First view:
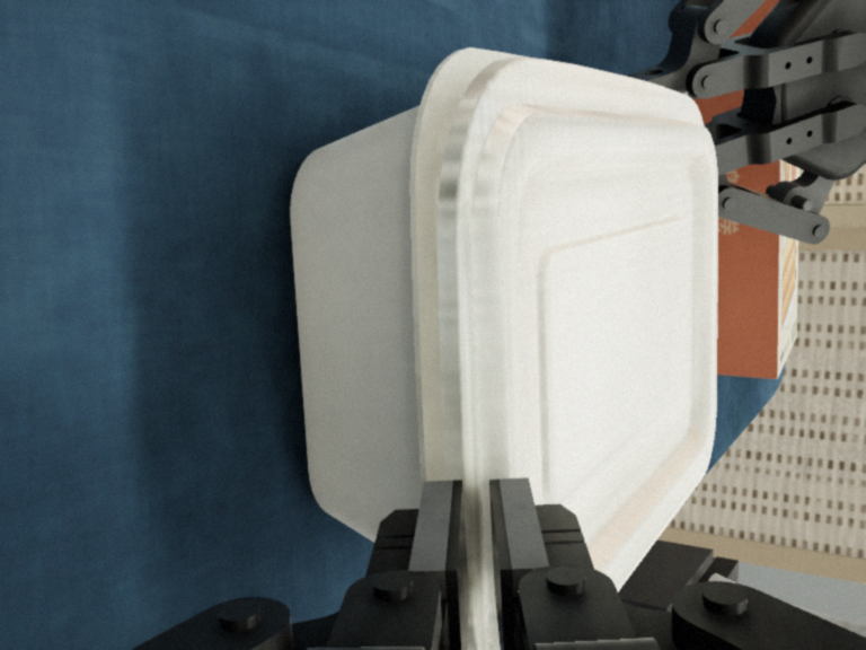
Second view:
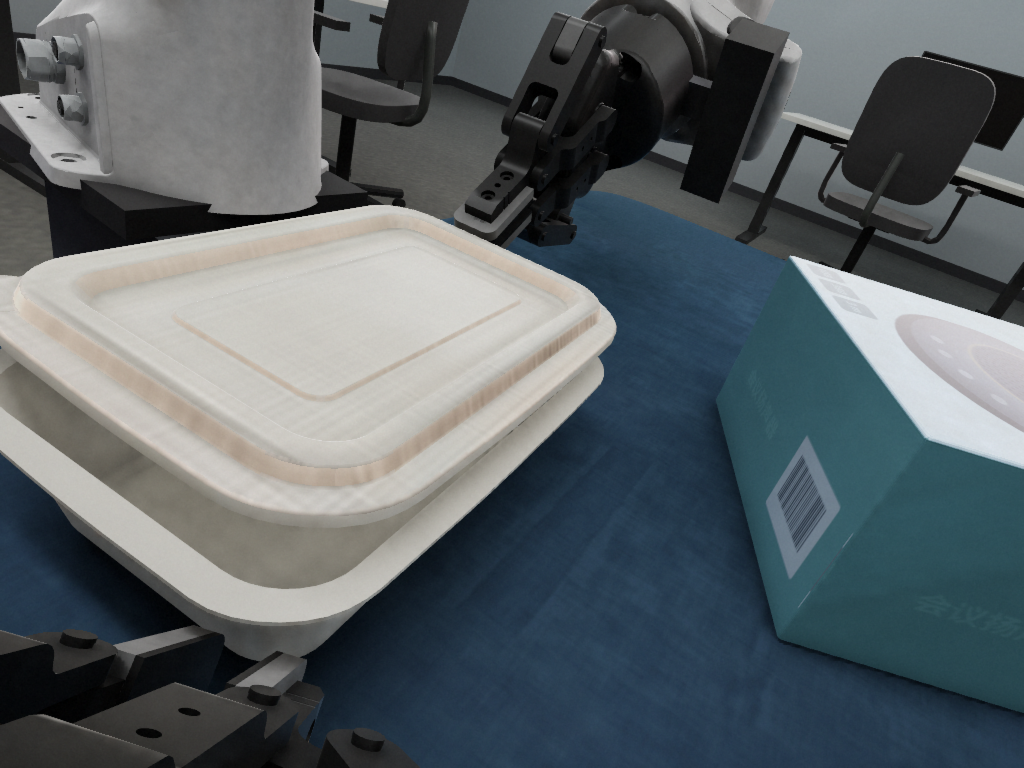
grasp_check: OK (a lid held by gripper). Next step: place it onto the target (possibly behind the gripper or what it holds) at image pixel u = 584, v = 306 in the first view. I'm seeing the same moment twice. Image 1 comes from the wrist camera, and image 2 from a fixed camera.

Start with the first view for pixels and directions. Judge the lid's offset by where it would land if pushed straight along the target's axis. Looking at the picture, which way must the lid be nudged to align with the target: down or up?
Up
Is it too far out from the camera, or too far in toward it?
Too far in toward the camera, 11.0 mm.
